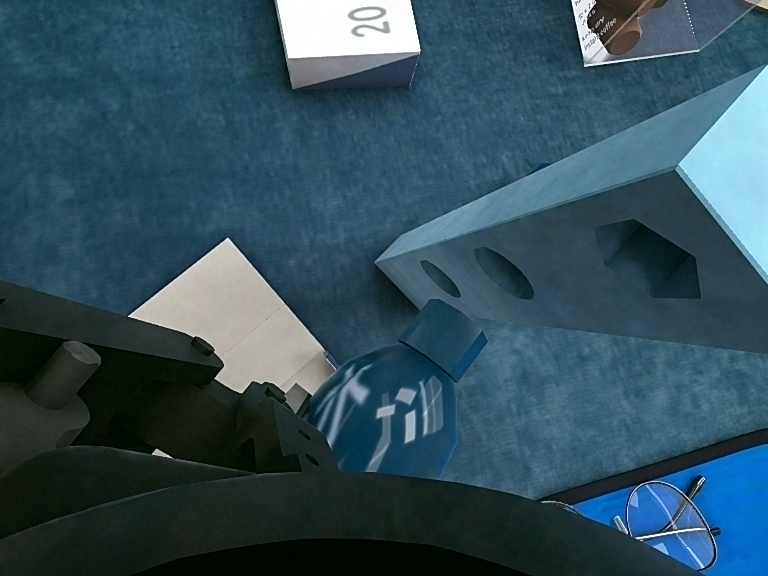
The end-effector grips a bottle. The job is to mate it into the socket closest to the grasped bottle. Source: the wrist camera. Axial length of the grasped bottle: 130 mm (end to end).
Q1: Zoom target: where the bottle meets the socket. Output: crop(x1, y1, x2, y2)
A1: crop(250, 190, 620, 560)
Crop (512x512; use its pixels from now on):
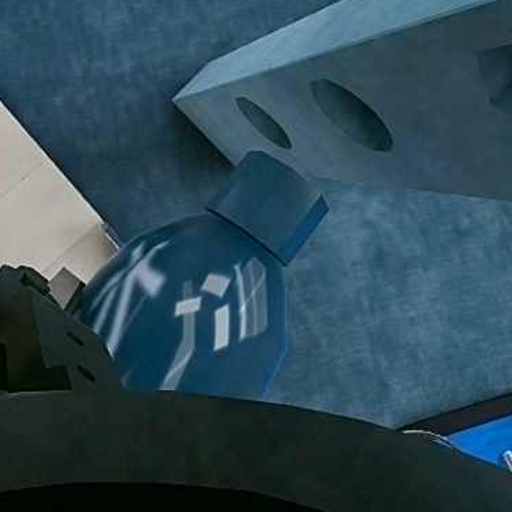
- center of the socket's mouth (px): (349, 115)
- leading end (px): (288, 179)
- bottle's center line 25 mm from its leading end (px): (220, 271)
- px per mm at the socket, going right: 4.6
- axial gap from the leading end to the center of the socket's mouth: 19 mm
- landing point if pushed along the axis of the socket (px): (345, 118)
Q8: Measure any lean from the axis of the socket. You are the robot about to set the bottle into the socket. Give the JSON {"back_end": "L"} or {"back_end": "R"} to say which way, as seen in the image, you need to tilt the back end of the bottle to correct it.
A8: {"back_end": "L"}
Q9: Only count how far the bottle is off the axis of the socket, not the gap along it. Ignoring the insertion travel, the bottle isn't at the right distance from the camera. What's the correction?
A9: Bring it closer to the camera.
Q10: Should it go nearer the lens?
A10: Yes
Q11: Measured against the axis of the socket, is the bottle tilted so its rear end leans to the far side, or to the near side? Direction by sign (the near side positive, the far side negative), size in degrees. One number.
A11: 0
